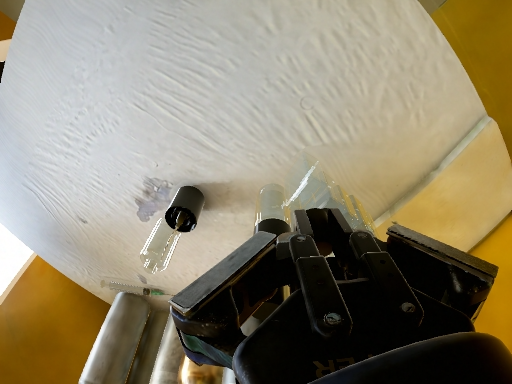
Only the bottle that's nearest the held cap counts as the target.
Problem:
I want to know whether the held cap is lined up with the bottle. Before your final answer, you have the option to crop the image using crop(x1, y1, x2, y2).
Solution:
crop(290, 180, 390, 280)
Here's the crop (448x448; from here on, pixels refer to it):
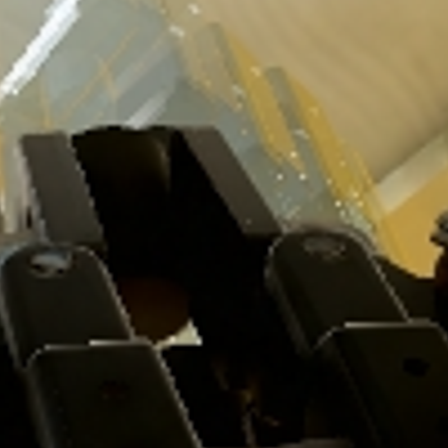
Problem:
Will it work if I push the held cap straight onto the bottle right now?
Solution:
Not yet. Tilt the held cap's back end 12° toward the viewer, pivoting on its leading end. Move the held cap 1.9 mm to the left and 3.7 mm away from the viewer. Then guide it straight on.
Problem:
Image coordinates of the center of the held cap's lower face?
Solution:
(105, 168)
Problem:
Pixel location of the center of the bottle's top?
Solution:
(82, 116)
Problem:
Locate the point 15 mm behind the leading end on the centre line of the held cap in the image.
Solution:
(118, 246)
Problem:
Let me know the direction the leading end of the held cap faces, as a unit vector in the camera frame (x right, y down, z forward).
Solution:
[0.01, -0.68, 0.73]
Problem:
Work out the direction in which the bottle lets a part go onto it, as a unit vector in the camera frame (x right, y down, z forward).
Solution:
[0.05, -0.52, 0.85]
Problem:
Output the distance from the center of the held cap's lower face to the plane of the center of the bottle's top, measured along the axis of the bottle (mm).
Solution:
20.3
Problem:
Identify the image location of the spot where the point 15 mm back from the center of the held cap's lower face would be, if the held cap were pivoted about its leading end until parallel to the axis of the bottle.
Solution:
(117, 231)
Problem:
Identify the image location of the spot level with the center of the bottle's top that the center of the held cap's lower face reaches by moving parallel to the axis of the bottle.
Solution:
(89, 95)
